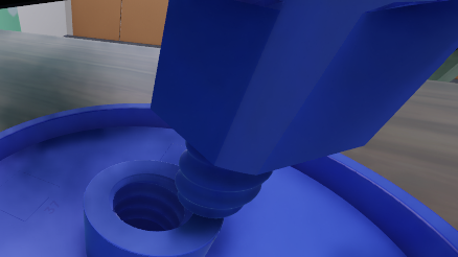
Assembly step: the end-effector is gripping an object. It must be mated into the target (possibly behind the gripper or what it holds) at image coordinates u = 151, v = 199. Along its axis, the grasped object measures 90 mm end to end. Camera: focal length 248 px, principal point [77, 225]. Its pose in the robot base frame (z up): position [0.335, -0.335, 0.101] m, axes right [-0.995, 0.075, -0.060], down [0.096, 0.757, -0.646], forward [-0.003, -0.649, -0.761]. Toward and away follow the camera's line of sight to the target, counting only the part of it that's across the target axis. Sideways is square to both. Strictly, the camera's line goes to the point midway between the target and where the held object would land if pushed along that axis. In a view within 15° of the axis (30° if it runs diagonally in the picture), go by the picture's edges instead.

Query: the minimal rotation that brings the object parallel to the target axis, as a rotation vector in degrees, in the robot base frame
[1, 0, 0]

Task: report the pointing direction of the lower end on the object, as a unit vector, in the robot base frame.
[0.01, -0.01, -1.00]

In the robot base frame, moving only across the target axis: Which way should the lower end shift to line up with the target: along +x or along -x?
+x

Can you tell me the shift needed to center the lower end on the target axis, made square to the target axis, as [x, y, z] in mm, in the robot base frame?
[16.1, -3.1, 0.0]

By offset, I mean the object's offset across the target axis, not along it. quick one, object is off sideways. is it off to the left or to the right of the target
to the right

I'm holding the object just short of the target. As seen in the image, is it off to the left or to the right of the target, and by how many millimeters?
To the right, 15.4 mm
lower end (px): [206, 200]
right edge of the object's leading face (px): [237, 208]
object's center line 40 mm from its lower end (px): [281, 46]
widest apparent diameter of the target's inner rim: 84 px
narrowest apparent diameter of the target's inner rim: 56 px
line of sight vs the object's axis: 50°
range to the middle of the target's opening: 8.3 cm
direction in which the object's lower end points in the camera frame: [0.05, 0.64, 0.77]

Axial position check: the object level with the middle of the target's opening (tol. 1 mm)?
yes
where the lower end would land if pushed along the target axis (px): [205, 201]
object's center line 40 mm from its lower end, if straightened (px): [278, 45]
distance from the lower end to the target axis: 16.4 mm
